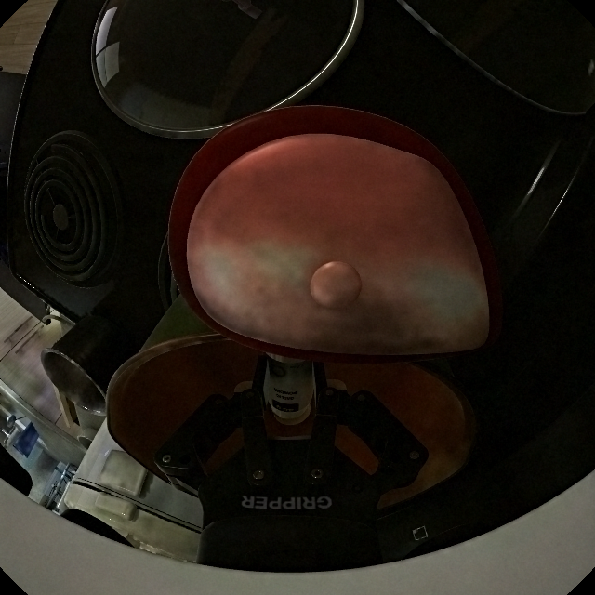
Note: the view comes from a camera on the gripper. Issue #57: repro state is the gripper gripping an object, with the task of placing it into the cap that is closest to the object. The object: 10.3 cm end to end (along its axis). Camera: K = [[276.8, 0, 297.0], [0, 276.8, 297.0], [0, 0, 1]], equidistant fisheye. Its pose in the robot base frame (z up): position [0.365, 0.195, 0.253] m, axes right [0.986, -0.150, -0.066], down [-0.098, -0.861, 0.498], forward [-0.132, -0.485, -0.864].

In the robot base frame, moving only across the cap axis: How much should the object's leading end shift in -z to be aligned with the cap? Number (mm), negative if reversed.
5
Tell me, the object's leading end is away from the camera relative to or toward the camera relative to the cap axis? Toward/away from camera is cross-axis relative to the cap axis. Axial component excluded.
Toward
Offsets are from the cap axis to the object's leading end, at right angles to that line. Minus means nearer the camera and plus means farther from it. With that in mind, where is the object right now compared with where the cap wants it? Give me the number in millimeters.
-5 mm
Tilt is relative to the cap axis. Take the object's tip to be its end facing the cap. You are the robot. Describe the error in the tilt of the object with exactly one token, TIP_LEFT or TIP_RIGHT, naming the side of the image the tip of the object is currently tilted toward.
TIP_LEFT
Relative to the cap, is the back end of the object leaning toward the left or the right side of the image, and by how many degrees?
Toward the right side, 8 degrees
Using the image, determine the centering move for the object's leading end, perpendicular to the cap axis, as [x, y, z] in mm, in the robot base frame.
[-0.9, 0.0, -5.3]
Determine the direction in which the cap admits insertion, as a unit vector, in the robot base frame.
[0.00, -1.00, 0.00]
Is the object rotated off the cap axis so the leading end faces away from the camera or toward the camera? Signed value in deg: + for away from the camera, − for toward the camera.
11
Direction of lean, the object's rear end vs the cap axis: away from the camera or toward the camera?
Toward
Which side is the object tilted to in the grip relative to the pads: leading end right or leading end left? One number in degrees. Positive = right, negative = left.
-3
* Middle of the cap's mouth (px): [290, 402]
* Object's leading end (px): [289, 402]
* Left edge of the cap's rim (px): [271, 407]
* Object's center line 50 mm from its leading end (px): [289, 373]
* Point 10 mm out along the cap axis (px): [288, 396]
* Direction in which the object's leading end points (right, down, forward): [-0.03, 0.78, 0.62]
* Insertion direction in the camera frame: [0.15, 0.86, 0.49]
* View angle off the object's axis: 30°
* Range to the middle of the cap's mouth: 28.8 cm
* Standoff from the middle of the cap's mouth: 7 mm
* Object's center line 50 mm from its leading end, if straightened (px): [279, 367]
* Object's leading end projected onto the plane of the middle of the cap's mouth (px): [290, 406]
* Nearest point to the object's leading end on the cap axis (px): [288, 398]
